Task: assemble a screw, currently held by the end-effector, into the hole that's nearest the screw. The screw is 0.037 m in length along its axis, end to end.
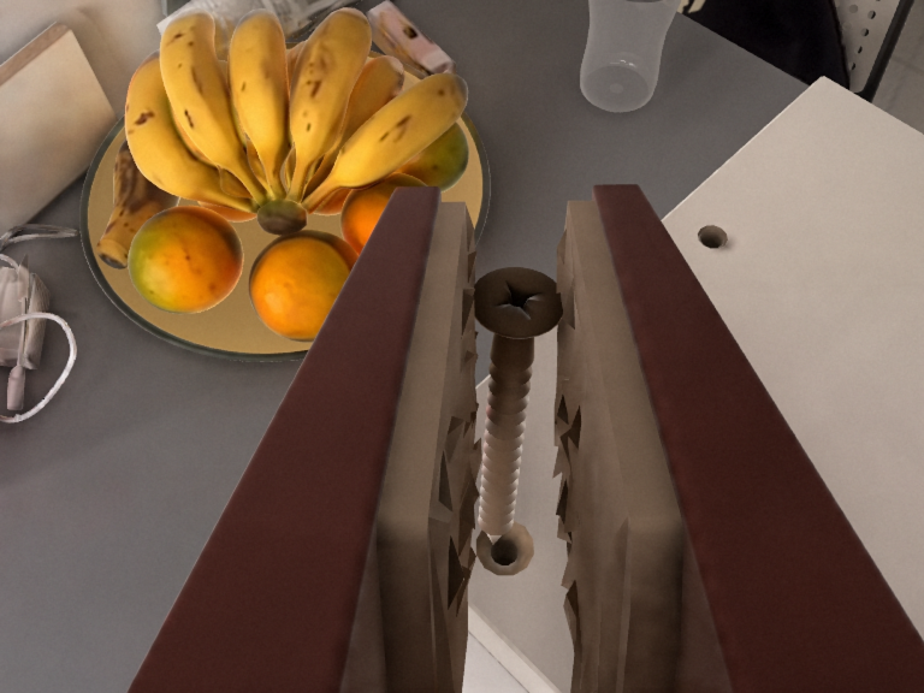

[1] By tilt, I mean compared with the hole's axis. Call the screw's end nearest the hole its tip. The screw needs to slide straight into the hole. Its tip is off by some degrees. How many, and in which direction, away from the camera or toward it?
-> 12.2 degrees, toward the camera.
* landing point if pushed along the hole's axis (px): (488, 599)
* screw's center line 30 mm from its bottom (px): (512, 356)

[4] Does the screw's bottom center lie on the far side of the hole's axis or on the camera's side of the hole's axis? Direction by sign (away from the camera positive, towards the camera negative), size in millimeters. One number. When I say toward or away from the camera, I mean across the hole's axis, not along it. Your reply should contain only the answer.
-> -7

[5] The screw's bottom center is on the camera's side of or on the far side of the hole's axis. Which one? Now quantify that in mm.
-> camera's side, 7 mm
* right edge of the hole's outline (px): (529, 550)
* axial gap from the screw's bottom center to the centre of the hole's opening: 23 mm
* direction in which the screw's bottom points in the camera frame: [-0.02, 0.67, 0.74]
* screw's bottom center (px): (493, 544)
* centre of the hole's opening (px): (505, 547)
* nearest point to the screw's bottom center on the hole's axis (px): (512, 483)
